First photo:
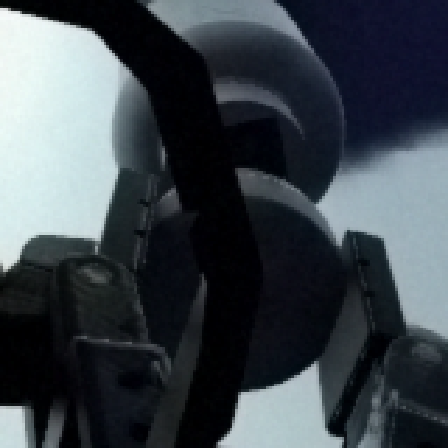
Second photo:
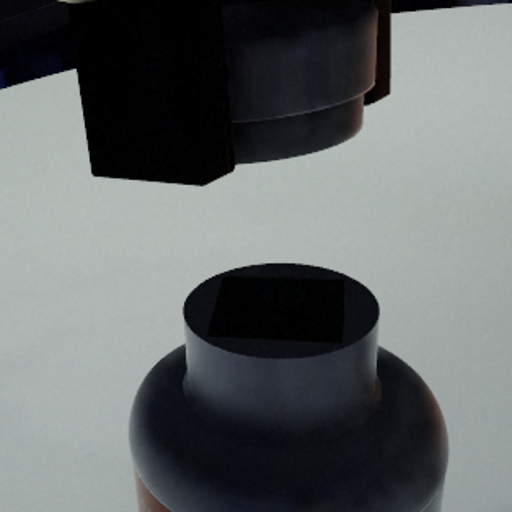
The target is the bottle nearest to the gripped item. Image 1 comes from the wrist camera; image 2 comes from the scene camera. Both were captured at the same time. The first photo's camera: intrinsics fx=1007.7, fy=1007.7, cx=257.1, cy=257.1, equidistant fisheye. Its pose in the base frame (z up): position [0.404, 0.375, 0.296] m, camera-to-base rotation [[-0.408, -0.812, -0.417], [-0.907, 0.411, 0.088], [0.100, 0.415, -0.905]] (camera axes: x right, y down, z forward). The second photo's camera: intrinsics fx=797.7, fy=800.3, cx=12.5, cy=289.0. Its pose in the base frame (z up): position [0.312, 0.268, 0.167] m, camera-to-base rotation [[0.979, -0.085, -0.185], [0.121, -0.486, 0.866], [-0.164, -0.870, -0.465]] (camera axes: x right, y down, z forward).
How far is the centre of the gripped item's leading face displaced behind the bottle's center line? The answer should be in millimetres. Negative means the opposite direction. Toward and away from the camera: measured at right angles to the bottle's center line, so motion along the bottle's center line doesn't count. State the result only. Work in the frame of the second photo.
5
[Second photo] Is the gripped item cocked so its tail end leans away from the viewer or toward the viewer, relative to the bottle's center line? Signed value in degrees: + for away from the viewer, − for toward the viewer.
3.4
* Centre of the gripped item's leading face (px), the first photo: [233, 258]
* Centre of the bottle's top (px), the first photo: [237, 171]
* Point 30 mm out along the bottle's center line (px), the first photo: [250, 225]
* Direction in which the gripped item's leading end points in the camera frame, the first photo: [-0.04, -0.43, 0.90]
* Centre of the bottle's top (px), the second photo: [277, 306]
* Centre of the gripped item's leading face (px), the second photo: [240, 130]
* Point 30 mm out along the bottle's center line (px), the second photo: [275, 138]
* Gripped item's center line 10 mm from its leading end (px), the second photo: [238, 67]
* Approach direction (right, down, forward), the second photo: [0.16, 0.87, 0.47]
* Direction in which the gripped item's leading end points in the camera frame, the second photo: [0.15, 0.90, 0.41]
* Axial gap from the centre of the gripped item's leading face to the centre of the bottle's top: 30 mm
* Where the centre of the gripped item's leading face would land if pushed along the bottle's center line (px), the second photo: [245, 292]
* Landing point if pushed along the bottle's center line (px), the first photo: [223, 200]
